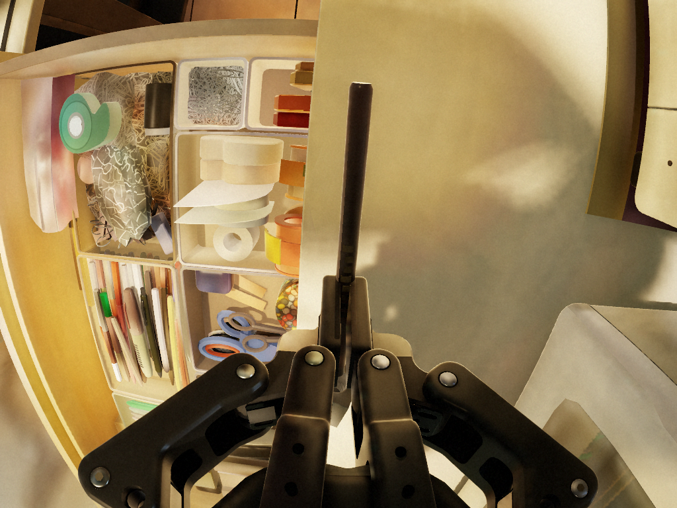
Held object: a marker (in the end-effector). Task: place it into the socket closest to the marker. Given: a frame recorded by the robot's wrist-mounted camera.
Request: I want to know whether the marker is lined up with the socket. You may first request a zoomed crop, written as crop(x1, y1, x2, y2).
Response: crop(280, 320, 380, 420)
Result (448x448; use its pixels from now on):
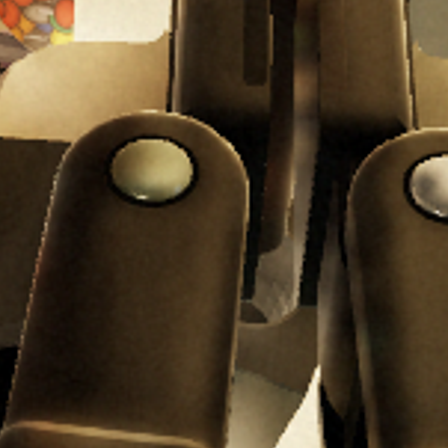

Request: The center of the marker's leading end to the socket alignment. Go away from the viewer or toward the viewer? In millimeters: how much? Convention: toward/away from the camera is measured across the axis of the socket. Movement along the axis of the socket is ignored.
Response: 0.3 mm away

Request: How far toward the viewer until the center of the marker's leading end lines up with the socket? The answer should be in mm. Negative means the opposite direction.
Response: -0.3

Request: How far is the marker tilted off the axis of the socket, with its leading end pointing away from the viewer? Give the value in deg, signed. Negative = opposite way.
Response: -11

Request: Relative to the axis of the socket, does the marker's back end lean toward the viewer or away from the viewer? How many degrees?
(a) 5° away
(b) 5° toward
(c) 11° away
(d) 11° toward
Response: c

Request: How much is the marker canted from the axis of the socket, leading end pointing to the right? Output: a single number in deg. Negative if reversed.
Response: 10

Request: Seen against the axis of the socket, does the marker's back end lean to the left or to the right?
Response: left

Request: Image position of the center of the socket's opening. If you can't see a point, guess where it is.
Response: x=252, y=272

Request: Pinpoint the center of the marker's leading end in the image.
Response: x=251, y=267

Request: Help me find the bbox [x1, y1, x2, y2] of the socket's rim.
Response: [196, 221, 307, 323]

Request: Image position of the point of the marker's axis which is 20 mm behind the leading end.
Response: x=263, y=145

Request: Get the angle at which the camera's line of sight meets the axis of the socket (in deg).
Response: 25

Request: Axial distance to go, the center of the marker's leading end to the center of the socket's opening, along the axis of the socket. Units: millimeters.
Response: 1.7 mm

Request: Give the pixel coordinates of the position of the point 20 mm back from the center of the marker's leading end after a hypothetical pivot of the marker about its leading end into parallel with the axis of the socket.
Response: x=284, y=187

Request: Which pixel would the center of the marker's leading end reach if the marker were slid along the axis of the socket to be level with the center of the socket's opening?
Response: x=249, y=273
